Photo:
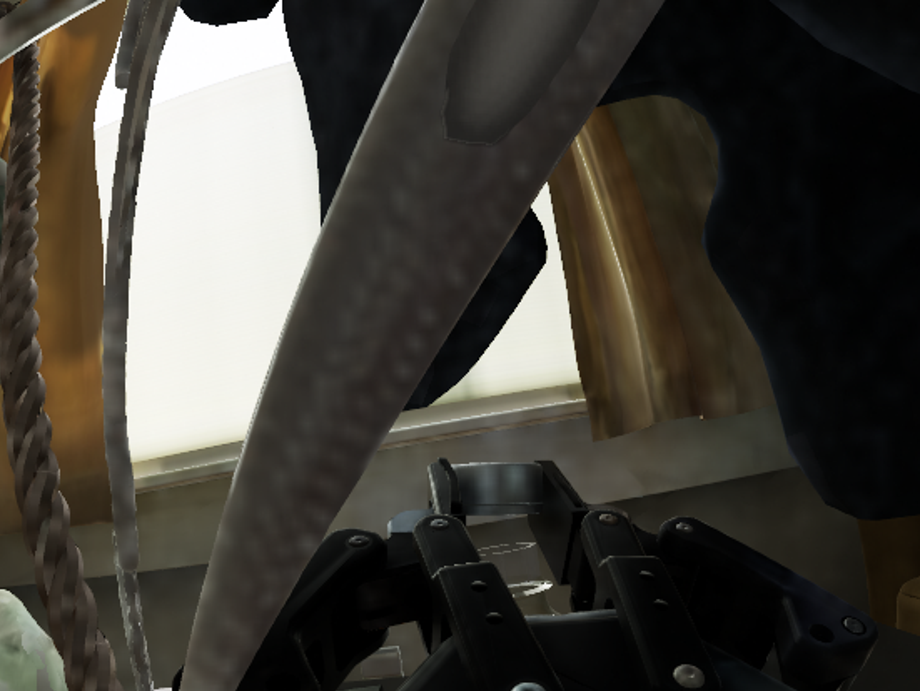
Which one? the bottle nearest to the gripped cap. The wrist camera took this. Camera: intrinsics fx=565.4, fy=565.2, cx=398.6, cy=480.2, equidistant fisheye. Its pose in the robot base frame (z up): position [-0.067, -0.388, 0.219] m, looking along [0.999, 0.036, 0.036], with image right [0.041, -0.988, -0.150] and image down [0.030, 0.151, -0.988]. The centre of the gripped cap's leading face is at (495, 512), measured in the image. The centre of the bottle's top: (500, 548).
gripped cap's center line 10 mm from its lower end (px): (494, 478)
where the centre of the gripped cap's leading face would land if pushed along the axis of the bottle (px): (501, 553)
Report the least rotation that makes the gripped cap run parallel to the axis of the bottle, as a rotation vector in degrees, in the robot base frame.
[-8, 2, 0]
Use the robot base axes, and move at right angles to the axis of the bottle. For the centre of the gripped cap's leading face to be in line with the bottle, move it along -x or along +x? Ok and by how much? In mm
Hard to tell from this view: somewhere between 2 mm +x and 16 mm +x. I'd look again from closer, or from another side.
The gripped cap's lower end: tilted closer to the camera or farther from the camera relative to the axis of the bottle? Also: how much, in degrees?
farther, 1°
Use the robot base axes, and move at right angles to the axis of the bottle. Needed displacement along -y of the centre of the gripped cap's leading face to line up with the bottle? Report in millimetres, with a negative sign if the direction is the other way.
1
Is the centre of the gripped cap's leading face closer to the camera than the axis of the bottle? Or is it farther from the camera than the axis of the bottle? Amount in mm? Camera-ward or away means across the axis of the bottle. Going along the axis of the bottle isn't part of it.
Hard to tell from this view: somewhere between 25 mm closer and 5 mm closer. A closer look or another angle would help.
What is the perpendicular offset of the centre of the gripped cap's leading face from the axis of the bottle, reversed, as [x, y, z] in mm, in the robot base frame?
[12.6, -1.4, 0.0]
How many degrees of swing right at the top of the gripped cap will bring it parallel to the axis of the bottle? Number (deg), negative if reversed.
-8
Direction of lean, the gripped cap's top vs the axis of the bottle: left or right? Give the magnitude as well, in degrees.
right, 8°
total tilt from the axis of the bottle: 8°
